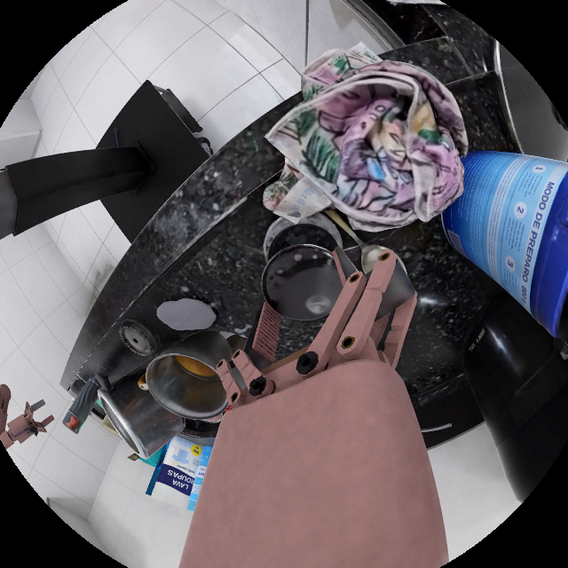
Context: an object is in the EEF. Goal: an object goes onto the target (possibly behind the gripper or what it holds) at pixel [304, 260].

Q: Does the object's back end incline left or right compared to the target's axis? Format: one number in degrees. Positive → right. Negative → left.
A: 0.9
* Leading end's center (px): (304, 284)
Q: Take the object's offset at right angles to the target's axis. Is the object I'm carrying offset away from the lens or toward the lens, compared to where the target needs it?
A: It's offset away from the lens.
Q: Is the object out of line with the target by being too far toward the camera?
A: No
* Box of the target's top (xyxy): [268, 225, 340, 291]
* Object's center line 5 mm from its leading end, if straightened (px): (304, 287)
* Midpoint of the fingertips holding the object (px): (304, 280)
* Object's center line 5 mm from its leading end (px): (304, 287)
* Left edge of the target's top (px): (267, 260)
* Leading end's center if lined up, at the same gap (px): (304, 277)
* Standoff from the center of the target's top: 34.4 mm
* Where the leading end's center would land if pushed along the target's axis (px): (304, 266)
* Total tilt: 1.1 degrees
